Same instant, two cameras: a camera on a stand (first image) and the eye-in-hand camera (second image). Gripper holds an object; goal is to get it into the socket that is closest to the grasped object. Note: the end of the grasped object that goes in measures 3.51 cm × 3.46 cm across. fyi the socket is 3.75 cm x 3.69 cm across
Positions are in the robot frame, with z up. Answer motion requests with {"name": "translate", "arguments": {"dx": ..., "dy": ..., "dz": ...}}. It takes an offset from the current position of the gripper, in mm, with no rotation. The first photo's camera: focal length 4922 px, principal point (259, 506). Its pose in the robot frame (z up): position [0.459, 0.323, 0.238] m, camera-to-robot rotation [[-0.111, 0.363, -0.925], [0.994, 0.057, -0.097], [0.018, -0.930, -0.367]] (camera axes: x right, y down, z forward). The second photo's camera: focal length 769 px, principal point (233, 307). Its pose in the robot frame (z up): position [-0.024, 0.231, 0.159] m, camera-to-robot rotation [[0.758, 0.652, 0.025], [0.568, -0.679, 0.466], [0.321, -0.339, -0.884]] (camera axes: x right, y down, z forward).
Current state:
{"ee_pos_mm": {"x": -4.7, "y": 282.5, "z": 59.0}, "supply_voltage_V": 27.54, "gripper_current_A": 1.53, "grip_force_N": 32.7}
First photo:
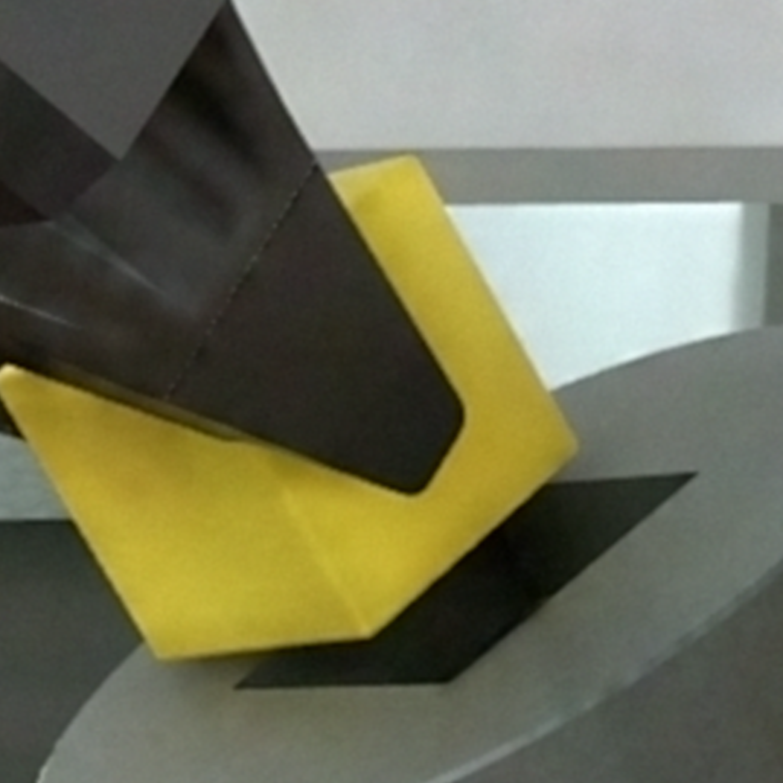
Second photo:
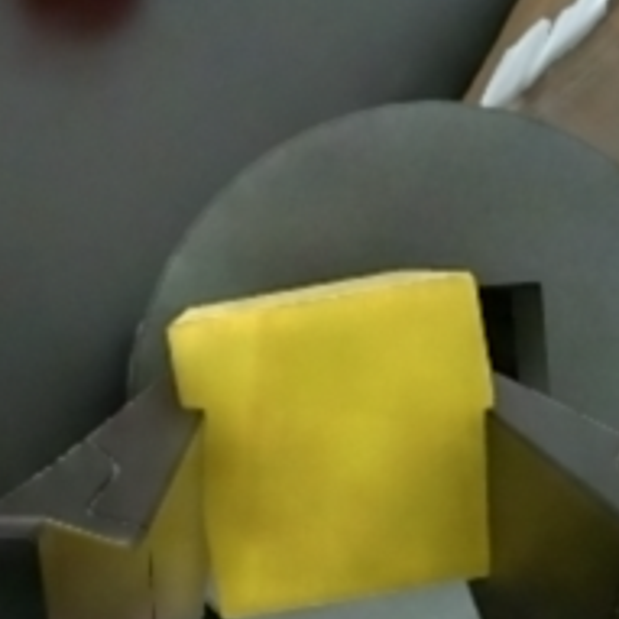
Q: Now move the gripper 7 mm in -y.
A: {"name": "translate", "arguments": {"dx": 0.0, "dy": -7.0, "dz": 0.0}}
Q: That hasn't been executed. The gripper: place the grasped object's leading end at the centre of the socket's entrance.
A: {"name": "translate", "arguments": {"dx": 15.7, "dy": 10.3, "dz": 4.7}}
